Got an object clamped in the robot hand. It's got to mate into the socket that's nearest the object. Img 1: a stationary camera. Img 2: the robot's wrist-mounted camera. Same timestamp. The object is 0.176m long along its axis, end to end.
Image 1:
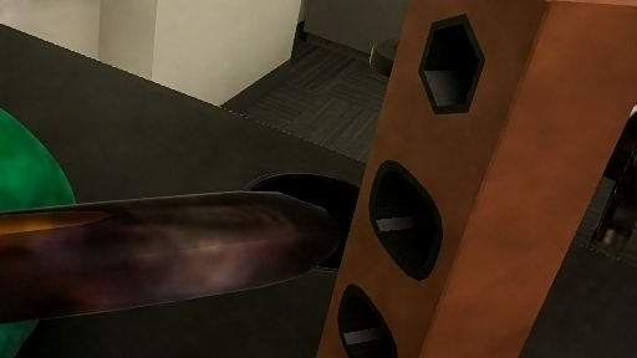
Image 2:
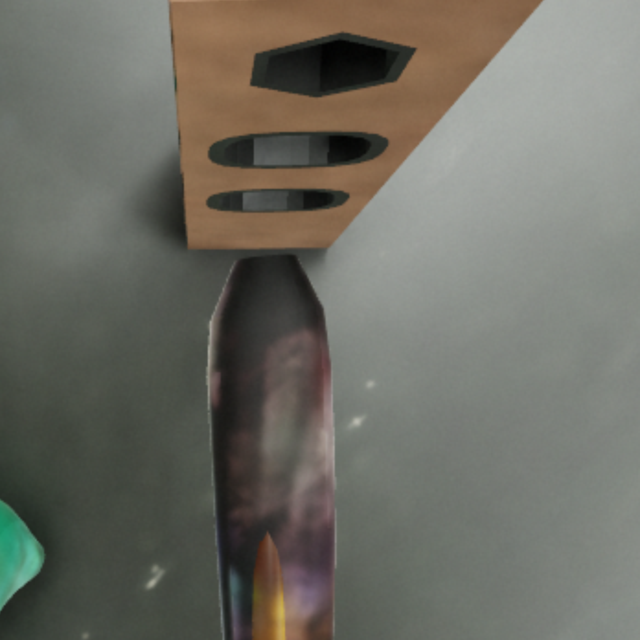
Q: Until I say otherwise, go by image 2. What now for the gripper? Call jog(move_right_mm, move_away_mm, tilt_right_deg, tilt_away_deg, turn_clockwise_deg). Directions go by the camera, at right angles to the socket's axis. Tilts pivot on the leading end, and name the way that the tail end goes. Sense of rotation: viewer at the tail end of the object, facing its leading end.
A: jog(4.1, -3.6, -3, 3, 0)
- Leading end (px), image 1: (327, 229)
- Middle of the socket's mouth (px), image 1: (402, 218)
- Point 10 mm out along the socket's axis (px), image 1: (364, 222)
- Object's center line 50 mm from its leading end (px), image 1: (95, 250)
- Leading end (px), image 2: (265, 259)
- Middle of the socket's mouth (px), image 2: (296, 151)
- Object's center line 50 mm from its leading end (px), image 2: (266, 543)
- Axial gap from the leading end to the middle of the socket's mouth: 16.3 mm
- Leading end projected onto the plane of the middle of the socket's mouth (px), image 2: (270, 158)
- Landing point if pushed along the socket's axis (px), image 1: (390, 223)

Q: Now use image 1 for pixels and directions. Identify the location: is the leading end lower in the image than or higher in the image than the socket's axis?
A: Lower

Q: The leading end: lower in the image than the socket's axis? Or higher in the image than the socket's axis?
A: Lower
